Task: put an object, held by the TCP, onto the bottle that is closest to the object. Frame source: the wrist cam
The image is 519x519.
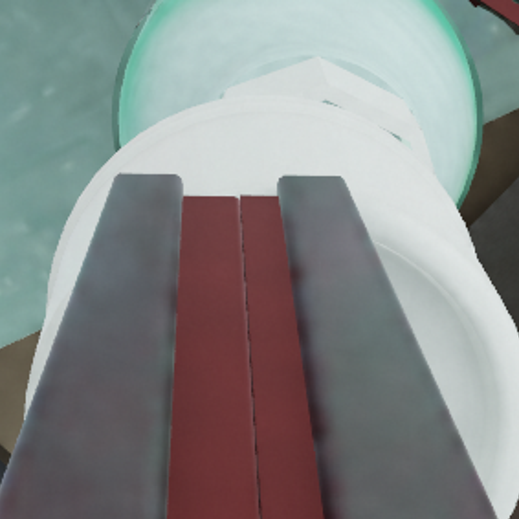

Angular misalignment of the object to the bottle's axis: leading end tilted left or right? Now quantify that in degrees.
1 deg left
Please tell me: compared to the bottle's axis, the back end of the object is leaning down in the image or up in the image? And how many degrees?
1 deg up
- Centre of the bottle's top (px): [317, 220]
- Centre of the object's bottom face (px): [264, 305]
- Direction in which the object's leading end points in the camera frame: [-0.06, -0.38, 0.92]
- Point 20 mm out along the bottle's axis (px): [329, 282]
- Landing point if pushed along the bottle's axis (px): [258, 201]
